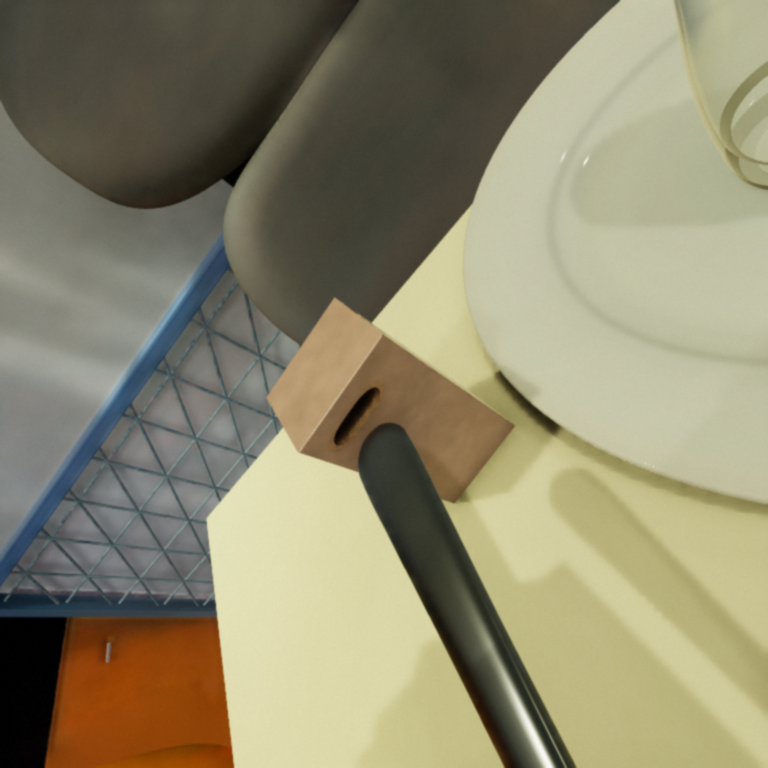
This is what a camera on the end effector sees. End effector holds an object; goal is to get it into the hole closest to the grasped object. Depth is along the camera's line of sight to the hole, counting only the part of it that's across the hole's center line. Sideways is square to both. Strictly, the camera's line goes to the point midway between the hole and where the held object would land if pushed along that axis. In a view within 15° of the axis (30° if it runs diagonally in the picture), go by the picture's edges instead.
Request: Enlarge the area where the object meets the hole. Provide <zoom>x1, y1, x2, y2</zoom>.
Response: <zoom>280, 330, 610, 660</zoom>
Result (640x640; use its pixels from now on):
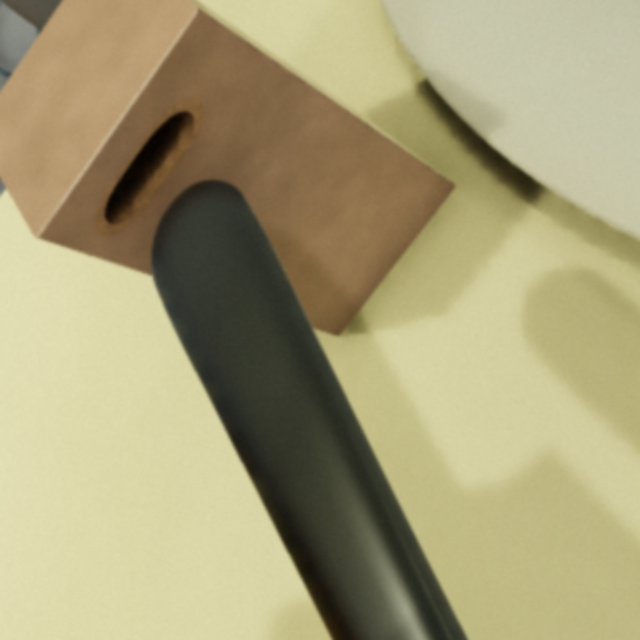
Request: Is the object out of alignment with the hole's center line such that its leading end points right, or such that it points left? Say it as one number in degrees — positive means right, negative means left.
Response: +9
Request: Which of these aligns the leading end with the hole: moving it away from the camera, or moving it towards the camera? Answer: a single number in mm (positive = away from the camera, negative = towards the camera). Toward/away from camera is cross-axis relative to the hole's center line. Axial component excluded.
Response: +1.8
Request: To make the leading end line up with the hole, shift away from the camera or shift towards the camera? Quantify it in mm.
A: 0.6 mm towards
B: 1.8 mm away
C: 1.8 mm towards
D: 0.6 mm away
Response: B
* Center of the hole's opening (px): [149, 168]
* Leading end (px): [176, 199]
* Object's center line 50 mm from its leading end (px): [316, 468]
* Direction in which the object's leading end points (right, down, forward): [-0.35, -0.53, 0.77]
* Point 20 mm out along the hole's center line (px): [205, 234]
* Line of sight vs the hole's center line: 43°
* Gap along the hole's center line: 11.8 mm
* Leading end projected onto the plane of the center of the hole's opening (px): [145, 162]
